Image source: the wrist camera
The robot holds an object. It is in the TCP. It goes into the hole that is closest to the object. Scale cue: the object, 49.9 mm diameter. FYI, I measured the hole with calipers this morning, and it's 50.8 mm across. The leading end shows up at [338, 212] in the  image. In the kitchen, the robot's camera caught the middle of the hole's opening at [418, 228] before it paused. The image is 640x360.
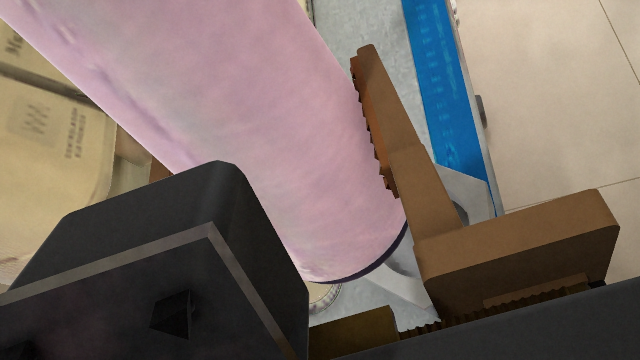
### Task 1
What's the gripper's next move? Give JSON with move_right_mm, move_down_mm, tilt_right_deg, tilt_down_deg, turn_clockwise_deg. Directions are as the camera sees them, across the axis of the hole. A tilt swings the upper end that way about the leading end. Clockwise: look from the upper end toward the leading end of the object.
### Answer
{"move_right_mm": 2.7, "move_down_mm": -23.4, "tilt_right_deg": 1, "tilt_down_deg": 9, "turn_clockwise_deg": 0}
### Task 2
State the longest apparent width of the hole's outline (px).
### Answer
99
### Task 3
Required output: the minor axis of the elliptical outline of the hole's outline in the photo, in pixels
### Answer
94
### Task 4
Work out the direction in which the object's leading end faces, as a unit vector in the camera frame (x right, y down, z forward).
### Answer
[0.40, 0.48, 0.78]
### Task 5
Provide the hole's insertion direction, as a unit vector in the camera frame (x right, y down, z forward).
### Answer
[0.39, 0.34, 0.86]
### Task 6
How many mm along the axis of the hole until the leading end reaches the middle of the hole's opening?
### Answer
110.0 mm
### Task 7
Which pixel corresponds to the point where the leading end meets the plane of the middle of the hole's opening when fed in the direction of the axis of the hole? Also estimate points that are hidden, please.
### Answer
[416, 274]
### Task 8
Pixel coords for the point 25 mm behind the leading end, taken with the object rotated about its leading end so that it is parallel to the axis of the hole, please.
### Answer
[305, 185]
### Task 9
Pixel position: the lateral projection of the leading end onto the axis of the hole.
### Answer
[345, 142]
